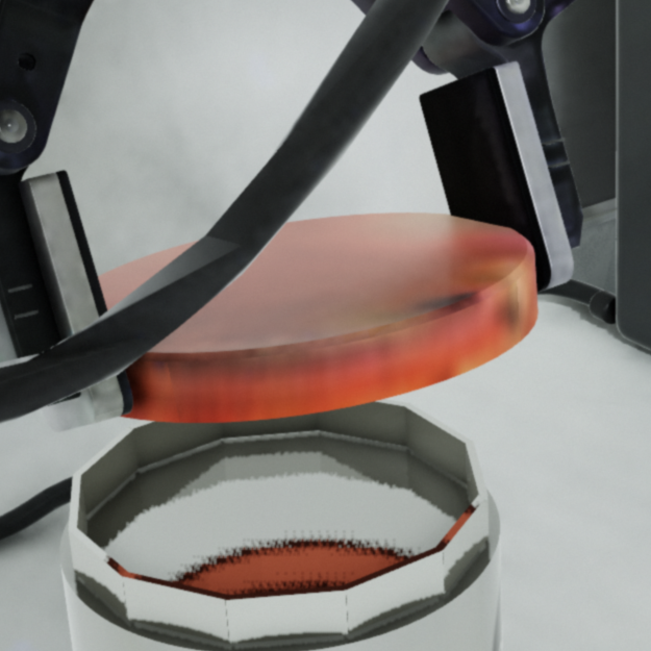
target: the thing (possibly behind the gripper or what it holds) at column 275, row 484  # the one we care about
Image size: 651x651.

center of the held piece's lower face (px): (299, 339)
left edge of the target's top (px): (66, 499)
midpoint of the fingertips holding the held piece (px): (340, 409)
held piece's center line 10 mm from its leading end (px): (290, 279)
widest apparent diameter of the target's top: 418 px
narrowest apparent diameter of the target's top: 206 px
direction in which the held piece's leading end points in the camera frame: [0.16, 0.94, 0.31]
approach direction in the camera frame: [0.08, 0.88, 0.46]
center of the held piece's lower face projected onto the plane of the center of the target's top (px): (309, 472)
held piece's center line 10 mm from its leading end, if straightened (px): (295, 282)

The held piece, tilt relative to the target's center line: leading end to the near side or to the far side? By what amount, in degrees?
near side, 9 deg

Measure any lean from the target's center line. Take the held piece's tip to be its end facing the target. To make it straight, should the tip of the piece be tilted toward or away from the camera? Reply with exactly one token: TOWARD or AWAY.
AWAY

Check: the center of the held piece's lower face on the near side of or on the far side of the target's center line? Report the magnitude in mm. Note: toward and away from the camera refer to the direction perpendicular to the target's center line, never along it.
far side, 3 mm

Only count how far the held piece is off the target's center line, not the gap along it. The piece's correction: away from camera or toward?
Toward the camera.
